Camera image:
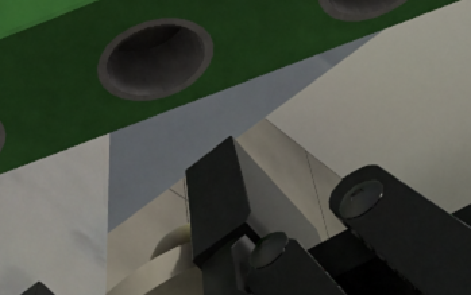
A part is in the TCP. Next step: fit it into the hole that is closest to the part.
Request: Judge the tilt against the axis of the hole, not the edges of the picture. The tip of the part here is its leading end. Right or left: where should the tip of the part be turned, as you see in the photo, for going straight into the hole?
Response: right
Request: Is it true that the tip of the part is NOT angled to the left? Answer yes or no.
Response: no
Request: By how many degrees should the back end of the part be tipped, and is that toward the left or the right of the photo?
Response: 8.2°, toward the left.
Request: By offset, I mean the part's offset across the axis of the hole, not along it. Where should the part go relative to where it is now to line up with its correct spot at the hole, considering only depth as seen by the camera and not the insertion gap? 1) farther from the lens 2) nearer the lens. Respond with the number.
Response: 2
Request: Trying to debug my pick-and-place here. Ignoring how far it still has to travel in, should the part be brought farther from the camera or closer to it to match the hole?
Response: Closer
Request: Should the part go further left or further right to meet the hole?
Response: right
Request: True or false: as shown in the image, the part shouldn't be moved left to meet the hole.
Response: True
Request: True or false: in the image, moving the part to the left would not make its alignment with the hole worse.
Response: False
